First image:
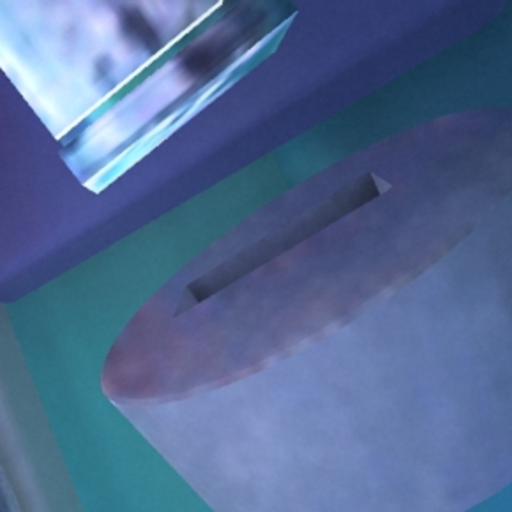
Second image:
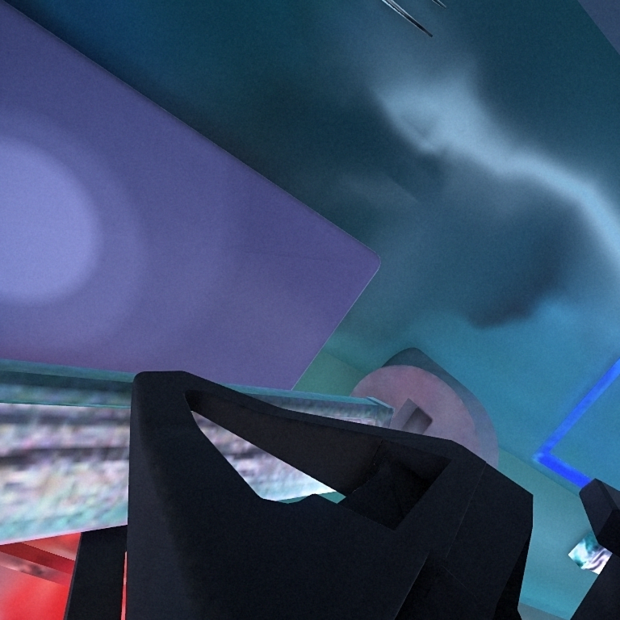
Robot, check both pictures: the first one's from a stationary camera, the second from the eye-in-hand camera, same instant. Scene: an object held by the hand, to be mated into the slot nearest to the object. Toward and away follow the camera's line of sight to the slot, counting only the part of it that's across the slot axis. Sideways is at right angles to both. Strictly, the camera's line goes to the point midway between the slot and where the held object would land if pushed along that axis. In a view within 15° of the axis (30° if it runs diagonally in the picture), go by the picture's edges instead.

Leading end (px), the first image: (185, 112)
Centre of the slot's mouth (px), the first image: (269, 245)
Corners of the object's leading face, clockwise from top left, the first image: (81, 184), (300, 7), (275, 50), (97, 193)
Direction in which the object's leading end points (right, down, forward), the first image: [0.59, 0.76, 0.27]
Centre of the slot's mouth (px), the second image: (398, 439)
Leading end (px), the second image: (372, 442)
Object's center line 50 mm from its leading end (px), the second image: (290, 445)
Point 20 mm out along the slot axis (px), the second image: (379, 440)
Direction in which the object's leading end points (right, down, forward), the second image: [0.76, 0.25, 0.61]
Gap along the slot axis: 26 mm
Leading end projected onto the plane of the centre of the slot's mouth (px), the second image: (399, 440)
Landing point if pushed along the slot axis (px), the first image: (268, 247)

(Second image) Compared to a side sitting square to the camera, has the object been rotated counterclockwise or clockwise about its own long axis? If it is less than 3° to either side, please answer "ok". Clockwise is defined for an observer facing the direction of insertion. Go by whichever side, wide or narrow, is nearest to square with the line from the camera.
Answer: Clockwise

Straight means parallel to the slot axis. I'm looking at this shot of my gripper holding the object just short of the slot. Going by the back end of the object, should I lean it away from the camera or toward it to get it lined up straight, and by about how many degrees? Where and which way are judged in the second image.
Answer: Toward the camera, 5.7°

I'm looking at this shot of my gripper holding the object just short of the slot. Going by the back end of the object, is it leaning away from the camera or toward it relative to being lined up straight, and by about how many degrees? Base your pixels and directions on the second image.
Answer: Away from the camera, 5.7°

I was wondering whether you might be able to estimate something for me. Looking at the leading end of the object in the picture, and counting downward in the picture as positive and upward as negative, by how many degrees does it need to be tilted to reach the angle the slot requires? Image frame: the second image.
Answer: -2.1°

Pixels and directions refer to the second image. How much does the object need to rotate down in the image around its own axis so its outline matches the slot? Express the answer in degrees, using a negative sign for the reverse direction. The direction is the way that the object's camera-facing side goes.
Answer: 18.4

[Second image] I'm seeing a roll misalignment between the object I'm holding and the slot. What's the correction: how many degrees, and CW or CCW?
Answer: 18.4° CW

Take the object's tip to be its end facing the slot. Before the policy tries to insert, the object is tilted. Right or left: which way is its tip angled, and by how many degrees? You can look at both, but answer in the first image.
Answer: Right, 2.1 degrees

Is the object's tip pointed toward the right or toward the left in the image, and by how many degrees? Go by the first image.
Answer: Toward the right, 2.1°
